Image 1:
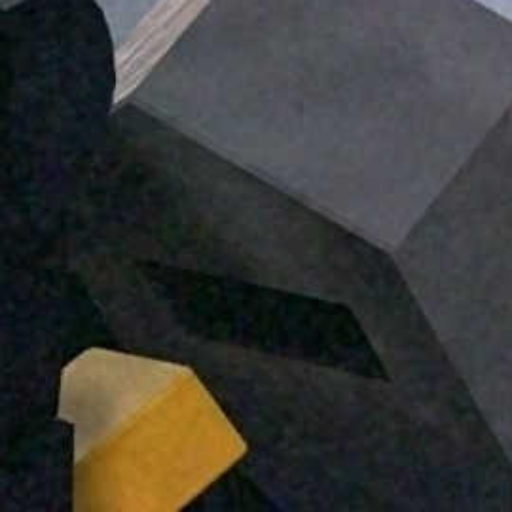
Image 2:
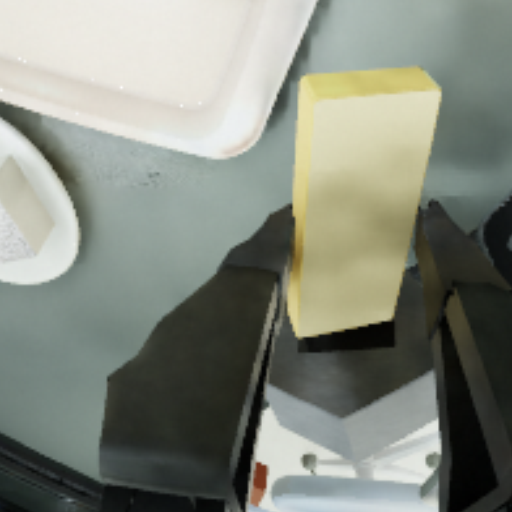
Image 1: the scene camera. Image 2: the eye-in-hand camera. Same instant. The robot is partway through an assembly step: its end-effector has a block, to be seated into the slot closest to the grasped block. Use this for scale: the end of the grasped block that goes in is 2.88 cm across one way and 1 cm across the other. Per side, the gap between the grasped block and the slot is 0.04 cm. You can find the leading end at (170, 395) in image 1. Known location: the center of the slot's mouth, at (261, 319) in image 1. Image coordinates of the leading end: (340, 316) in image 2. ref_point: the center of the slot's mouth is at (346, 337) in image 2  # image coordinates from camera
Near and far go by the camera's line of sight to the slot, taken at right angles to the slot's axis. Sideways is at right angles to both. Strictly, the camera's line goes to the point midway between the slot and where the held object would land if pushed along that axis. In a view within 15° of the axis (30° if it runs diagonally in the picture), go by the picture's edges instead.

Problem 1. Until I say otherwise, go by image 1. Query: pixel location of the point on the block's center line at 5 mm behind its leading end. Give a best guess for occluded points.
(130, 428)
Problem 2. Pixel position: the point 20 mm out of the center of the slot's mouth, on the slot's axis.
(140, 467)
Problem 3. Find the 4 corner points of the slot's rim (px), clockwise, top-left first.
(132, 256), (347, 305), (393, 383), (178, 332)
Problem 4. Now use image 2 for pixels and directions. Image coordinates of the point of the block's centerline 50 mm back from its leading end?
(358, 183)
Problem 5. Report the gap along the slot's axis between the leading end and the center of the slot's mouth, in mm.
12.9 mm
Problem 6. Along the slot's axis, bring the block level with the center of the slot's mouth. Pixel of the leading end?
(347, 343)
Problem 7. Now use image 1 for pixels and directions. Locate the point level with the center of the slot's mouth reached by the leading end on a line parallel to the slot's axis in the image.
(247, 300)
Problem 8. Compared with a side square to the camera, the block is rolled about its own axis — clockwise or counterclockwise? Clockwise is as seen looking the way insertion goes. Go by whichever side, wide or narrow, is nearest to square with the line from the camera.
clockwise
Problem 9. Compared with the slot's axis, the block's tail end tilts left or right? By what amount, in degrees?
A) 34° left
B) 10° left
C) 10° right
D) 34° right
B
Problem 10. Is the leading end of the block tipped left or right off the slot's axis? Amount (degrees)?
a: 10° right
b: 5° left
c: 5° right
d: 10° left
a
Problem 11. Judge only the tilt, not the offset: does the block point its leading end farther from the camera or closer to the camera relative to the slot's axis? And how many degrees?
closer, 10°
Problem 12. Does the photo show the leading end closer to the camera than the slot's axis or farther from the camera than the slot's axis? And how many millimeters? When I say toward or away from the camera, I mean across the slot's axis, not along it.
closer, 1.4 mm
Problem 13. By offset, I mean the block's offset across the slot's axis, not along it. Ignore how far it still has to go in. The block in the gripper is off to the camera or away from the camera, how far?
To the camera, 1.4 mm.
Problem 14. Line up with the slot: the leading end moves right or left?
right
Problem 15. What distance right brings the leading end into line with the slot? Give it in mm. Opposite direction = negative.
+2.2
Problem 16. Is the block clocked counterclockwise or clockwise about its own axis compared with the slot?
counterclockwise
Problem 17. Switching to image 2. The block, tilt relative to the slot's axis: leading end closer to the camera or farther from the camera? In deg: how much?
farther, 5°
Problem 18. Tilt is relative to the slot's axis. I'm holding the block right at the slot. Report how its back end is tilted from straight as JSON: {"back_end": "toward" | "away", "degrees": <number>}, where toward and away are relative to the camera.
{"back_end": "toward", "degrees": 5}
